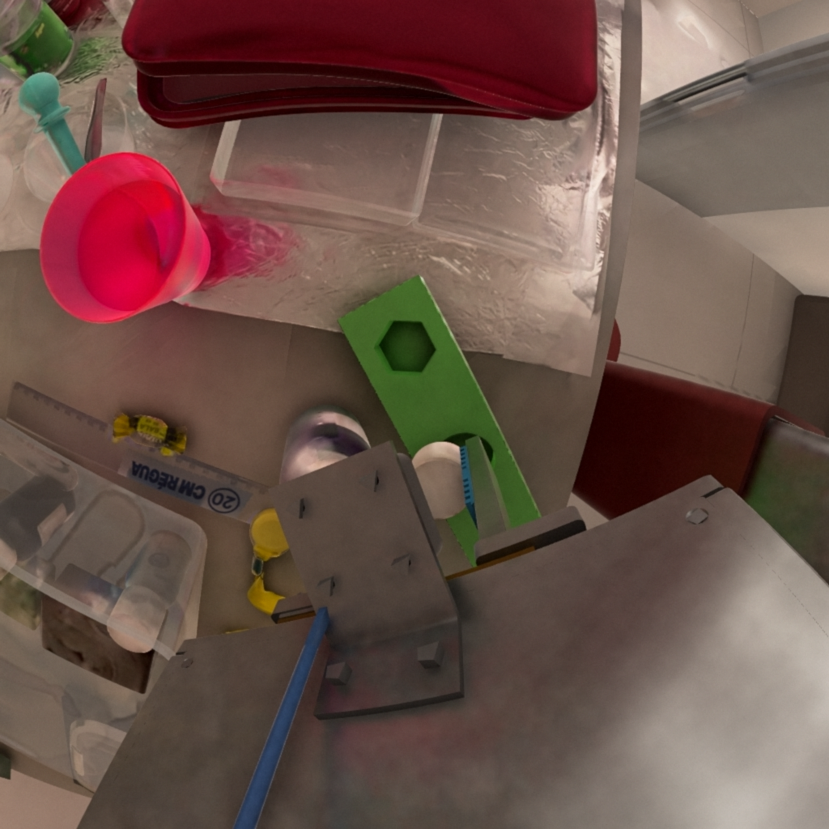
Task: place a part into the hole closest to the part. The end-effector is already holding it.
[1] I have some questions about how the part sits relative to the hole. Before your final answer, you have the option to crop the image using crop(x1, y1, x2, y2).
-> crop(310, 350, 520, 560)
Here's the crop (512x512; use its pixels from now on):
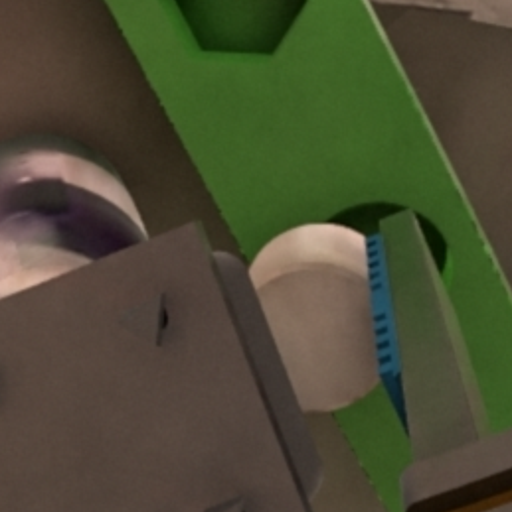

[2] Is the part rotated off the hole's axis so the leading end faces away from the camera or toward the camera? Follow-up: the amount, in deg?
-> 2° away

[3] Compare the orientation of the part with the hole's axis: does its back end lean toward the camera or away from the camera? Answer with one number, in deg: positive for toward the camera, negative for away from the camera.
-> +2

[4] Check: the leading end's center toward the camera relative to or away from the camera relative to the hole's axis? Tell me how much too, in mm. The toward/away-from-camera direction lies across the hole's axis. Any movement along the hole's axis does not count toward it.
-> 4 mm toward

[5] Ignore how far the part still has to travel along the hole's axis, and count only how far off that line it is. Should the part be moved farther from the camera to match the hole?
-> Yes

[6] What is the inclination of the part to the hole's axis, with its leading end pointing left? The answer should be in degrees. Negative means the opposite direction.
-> -1

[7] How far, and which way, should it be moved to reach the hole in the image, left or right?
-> 11 mm right

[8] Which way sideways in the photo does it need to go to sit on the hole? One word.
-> right

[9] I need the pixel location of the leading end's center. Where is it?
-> (319, 294)

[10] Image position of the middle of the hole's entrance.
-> (376, 272)

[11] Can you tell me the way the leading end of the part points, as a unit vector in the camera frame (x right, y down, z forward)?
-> [0.12, -0.20, 0.97]

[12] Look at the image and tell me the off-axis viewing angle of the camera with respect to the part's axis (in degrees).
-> 20

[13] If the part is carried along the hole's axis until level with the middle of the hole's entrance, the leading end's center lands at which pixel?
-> (325, 253)

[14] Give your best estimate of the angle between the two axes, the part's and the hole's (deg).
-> 2
